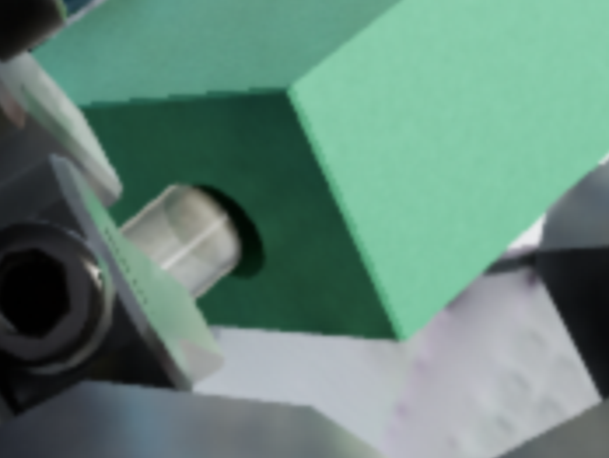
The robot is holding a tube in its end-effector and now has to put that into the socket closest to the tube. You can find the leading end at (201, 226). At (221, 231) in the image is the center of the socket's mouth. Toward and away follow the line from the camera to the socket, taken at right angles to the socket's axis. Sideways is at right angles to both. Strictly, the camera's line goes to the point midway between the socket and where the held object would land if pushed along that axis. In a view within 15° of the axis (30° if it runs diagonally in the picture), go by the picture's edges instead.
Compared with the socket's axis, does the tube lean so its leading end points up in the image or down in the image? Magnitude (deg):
1° up
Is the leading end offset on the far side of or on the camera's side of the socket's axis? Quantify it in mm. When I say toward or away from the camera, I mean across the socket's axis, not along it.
2.1 mm to the camera's side
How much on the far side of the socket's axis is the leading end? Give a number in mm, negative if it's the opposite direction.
-2.1
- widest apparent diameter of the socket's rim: 111 px
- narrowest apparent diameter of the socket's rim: 60 px
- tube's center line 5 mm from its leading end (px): (170, 252)
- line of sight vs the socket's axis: 58°
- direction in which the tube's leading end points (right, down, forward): [0.69, -0.57, 0.45]
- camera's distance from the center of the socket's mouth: 19.4 cm
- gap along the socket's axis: 2.9 mm
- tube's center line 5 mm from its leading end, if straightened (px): (170, 252)
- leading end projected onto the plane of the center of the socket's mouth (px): (219, 212)
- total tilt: 1°
